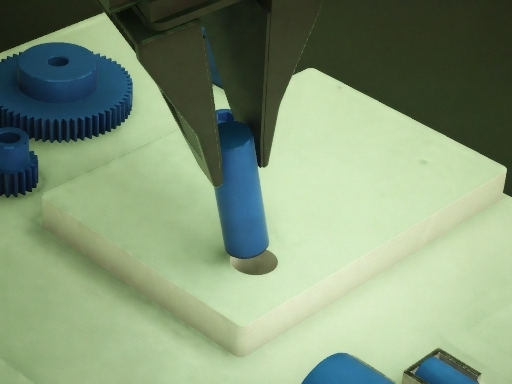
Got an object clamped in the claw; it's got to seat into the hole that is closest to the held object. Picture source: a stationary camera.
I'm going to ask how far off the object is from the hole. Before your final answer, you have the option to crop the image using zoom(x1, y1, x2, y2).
zoom(80, 50, 320, 290)
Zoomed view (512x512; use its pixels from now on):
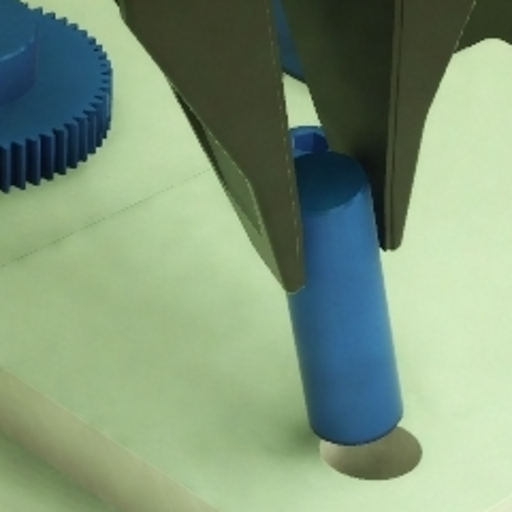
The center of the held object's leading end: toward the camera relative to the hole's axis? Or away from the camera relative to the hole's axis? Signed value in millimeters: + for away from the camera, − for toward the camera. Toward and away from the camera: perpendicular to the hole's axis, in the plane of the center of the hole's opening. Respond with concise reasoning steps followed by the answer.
Leading end at (356, 414), hole at (371, 449)
Gap along the axis ≈ 4.4 mm
Pushed straight in, it lands at (354, 436)
Its miss has a component of 11.4 px away from the camera
Scale that way ≈ 3.54 px/mm
Offset = 11.4 / 3.54 = 3.2 mm
Answer: 3.2
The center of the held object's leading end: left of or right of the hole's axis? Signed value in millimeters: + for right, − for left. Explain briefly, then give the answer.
Leading end at (356, 414), hole at (371, 449)
Gap along the axis ≈ 4.4 mm
Pushed straight in, it lands at (354, 436)
Its miss has a component of 17.5 px left
Scale that way ≈ 6.03 px/mm
Offset = 17.5 / 6.03 = 2.9 mm
Answer: -2.9
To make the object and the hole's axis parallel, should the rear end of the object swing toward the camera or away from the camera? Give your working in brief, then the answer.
If it were straight, the object would be seen about 54° from end-on
It's seen about 47° from end-on
Its rear end leans 54 - 47 = 7° toward the camera, so its leading end points away from the camera
Answer: Away
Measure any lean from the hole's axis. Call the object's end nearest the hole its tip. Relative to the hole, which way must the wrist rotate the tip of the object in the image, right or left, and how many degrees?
Left, 10 degrees
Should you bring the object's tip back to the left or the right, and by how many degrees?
The left, 10°
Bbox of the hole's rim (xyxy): [320, 419, 421, 479]
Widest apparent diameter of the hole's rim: 101 px
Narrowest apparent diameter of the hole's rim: 60 px
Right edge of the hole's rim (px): (422, 453)
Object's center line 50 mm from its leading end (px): (317, 181)
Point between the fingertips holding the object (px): (322, 250)
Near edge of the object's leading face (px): (354, 448)
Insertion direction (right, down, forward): [-0.06, 0.83, 0.55]
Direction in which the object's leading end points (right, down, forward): [0.12, 0.75, 0.65]
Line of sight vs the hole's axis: 54 degrees
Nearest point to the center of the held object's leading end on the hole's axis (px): (372, 427)
